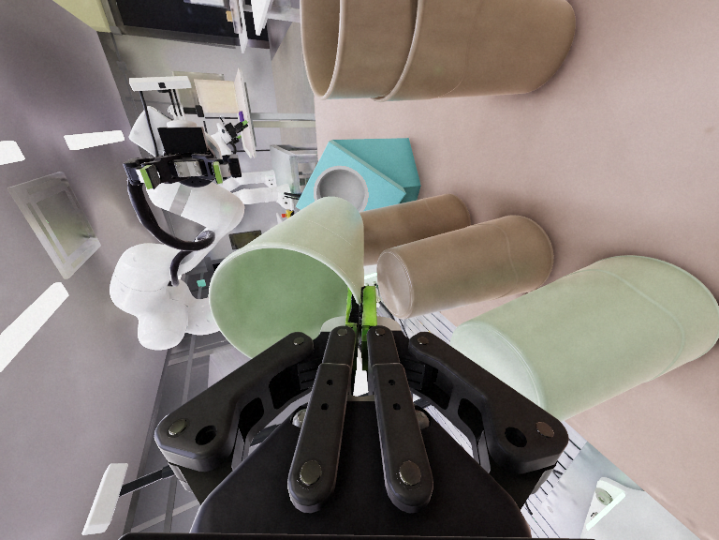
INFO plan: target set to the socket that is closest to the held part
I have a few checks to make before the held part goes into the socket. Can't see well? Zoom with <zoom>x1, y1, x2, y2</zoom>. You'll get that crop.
<zoom>210, 60, 500, 350</zoom>
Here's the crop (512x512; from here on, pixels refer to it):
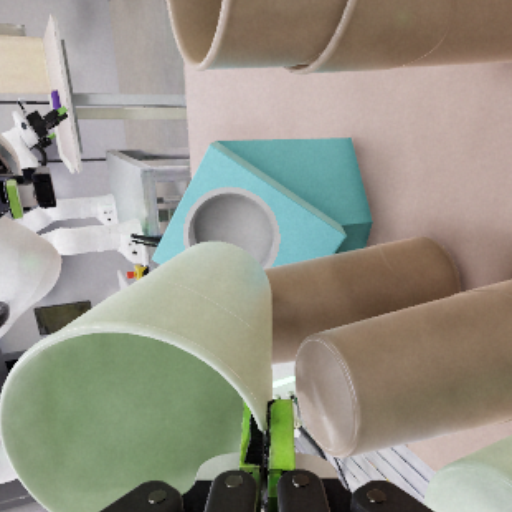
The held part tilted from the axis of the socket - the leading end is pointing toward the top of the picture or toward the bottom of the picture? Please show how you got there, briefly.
Leading end at (218, 294)
50 mm back along its center line: (202, 325)
If it were straight, that would be at (207, 327)
The difference has a component of 2.5 px toward the top of the picture
At about 1.74 px/mm, that's 2.5 / 1.74 = 1.4 mm
Its rear end leans asin(1.4 / 50) = 2° that way, so its leading end points toward the bottom of the picture
Answer: down
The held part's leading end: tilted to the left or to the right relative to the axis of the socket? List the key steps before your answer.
Leading end at (218, 294)
50 mm back along its center line: (202, 325)
If it were straight, that would be at (207, 327)
The difference has a component of 5.1 px to the left
At about 1.88 px/mm, that's 5.1 / 1.88 = 2.7 mm
Its rear end leans asin(2.7 / 50) = 3° that way, so its leading end points to the right
Answer: right
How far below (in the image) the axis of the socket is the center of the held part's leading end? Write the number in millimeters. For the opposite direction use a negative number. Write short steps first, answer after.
Leading end at (218, 294), socket at (231, 238)
Gap along the axis ≈ 116.5 mm
Pushed straight in, it lands at (233, 246)
Its miss has a component of 7.6 px toward the bottom of the picture
Scale that way ≈ 1.2 px/mm
Offset = 7.6 / 1.2 = 6.3 mm
Answer: 6.3
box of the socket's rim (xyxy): [188, 192, 274, 280]
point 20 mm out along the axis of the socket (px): (229, 244)
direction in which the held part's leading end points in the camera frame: [0.08, -0.46, 0.88]
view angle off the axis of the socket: 15°
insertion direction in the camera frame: [0.03, -0.49, 0.87]
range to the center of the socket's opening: 40.6 cm
